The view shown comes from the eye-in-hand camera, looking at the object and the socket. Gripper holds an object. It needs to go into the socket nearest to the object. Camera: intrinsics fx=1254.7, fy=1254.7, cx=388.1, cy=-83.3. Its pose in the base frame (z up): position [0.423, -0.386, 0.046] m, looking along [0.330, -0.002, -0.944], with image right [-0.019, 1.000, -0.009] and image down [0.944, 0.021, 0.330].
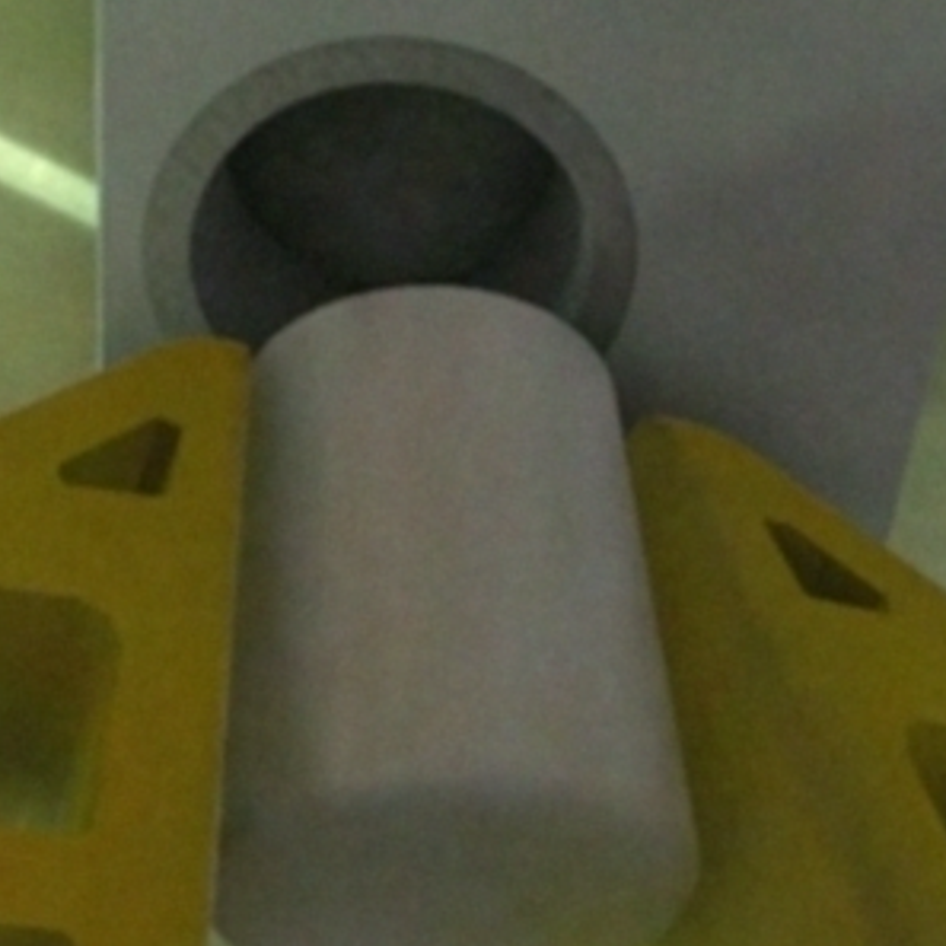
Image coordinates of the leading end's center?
(425,416)
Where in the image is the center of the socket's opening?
(389,262)
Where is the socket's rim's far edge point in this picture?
(391,425)
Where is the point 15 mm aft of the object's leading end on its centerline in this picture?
(434,660)
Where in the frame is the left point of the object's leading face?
(236,419)
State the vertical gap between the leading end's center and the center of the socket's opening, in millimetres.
3.1
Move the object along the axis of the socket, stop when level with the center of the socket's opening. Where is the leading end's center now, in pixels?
(424,383)
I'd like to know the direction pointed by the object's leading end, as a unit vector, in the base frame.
[-0.22, -0.02, -0.97]
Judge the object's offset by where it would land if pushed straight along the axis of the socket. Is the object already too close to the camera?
No
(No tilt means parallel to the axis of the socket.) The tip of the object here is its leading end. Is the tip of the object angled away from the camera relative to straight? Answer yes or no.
no
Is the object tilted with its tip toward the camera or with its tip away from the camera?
It's tilted 12.9° with its tip toward the camera.
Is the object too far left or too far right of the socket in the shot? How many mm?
Right, 2.2 mm
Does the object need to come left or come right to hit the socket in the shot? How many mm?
Left, 2.2 mm
